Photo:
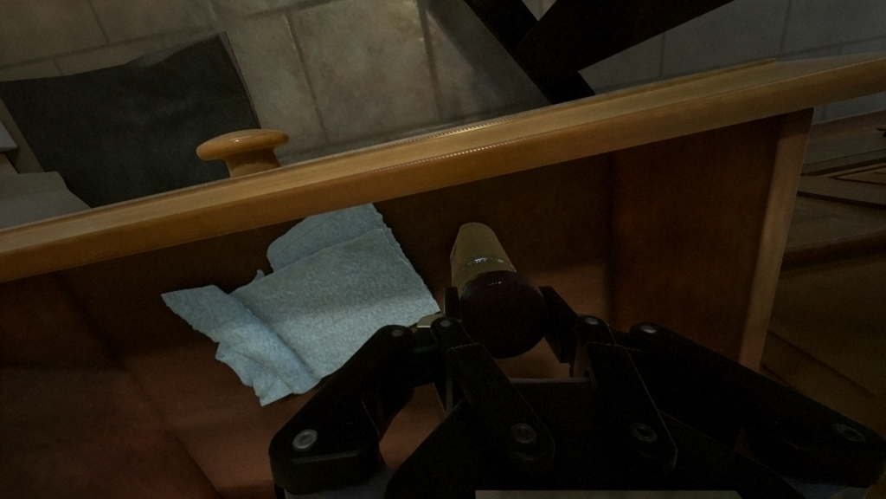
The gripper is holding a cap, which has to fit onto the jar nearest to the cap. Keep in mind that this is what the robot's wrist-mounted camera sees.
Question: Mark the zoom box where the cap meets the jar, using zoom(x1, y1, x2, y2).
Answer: zoom(420, 220, 580, 380)
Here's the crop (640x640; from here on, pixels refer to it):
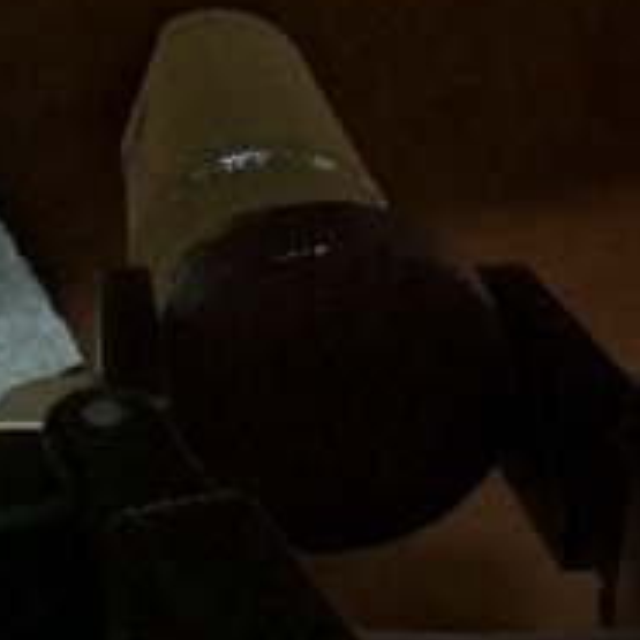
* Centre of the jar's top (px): [280, 310]
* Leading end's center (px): [319, 354]
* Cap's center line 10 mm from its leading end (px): [334, 399]
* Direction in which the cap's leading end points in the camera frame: [-0.01, -0.37, 0.93]
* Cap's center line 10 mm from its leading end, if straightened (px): [334, 398]
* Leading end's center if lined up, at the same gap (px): [305, 390]
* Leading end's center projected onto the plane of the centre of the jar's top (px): [291, 277]
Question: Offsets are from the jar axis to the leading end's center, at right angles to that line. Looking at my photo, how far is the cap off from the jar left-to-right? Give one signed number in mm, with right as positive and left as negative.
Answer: +3.1 mm
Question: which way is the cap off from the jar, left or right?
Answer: right
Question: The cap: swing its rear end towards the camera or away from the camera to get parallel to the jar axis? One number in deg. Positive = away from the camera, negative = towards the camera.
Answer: -1
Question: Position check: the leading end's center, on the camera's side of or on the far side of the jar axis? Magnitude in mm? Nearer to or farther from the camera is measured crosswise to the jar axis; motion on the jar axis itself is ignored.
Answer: Camera's side, 4.6 mm
